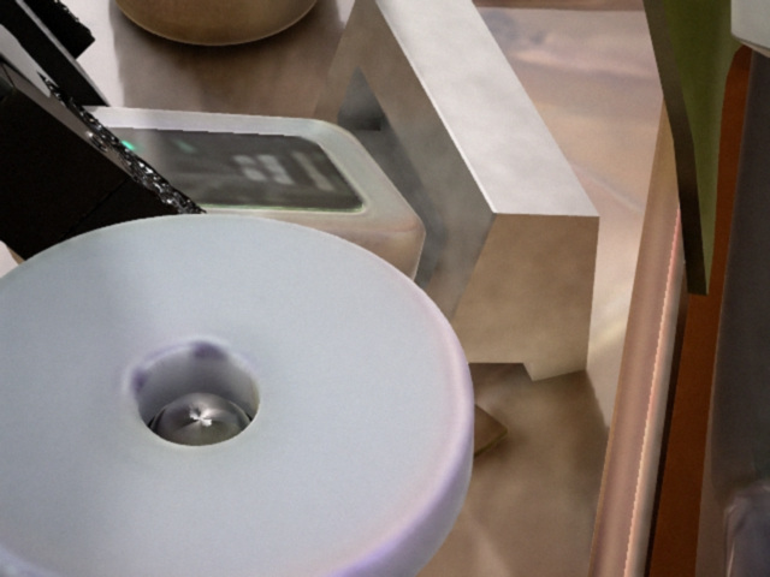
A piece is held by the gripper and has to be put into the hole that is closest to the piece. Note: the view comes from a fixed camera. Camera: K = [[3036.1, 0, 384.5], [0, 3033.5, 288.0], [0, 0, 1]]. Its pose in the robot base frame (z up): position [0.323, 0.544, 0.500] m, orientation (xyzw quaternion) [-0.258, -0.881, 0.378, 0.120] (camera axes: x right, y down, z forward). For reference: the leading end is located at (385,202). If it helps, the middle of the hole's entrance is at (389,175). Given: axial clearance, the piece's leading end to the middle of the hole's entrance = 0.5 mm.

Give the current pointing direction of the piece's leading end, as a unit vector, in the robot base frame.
[-0.92, 0.23, -0.31]
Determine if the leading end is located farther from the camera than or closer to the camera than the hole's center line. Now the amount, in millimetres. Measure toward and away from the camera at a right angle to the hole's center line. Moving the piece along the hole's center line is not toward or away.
0.8 mm farther
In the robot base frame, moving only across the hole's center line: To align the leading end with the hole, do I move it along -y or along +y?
-y
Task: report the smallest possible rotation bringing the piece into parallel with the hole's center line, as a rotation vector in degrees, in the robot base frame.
[0, 0, 0]
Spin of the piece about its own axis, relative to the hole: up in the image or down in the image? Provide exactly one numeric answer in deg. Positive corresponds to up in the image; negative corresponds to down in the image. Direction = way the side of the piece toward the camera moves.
11
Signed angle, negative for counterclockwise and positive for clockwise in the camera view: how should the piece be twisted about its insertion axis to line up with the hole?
11°
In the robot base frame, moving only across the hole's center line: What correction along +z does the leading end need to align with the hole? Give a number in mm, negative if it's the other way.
5.2
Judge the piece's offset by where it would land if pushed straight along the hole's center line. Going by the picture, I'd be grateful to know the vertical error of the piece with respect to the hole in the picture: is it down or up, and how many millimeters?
Down, 6.3 mm
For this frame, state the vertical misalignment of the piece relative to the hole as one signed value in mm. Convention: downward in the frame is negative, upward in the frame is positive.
-6.3 mm
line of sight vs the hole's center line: 63°
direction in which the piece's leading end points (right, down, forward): [0.90, 0.02, 0.44]
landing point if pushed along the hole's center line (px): (387,202)
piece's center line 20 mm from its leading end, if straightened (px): (307,200)
